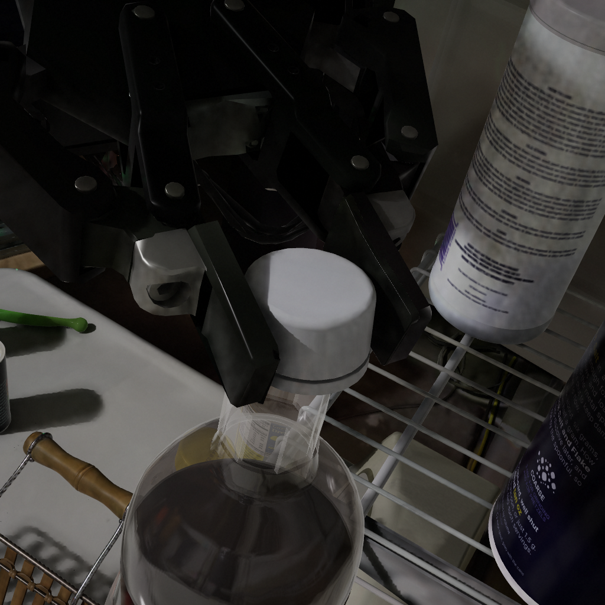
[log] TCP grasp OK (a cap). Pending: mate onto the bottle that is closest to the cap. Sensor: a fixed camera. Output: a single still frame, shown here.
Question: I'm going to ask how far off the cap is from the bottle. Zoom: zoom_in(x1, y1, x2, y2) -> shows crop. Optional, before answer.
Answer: zoom_in(120, 250, 400, 530)
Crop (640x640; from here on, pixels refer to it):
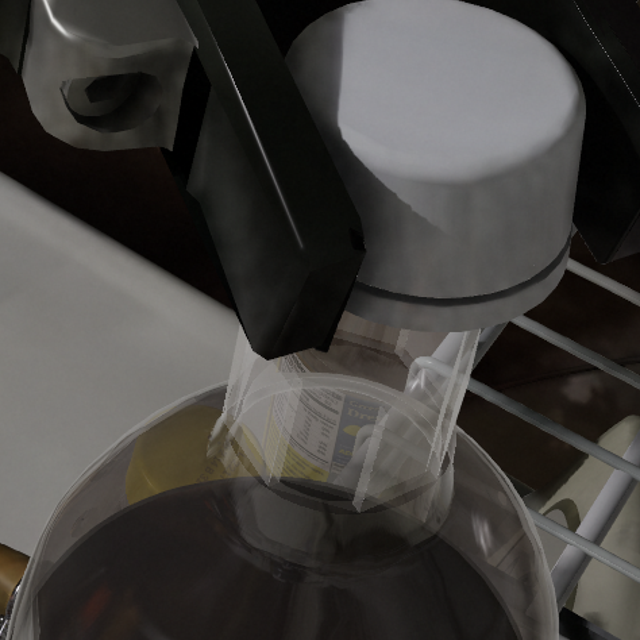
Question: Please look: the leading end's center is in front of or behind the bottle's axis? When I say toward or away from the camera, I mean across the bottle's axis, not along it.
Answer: Behind
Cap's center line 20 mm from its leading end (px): (439, 76)
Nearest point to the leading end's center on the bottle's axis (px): (380, 250)
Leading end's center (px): (418, 231)
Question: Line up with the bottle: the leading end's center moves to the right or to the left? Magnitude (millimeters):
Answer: Left, 3.4 mm
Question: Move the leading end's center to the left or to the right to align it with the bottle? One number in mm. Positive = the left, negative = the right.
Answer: +3.4
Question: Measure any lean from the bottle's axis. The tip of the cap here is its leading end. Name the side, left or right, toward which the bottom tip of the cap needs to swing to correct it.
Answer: left
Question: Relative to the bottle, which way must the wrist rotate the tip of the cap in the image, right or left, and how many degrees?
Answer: Left, 5 degrees
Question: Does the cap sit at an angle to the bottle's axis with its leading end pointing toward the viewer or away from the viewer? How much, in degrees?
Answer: Toward, 5 deg
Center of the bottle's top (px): (365, 313)
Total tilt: 7 deg
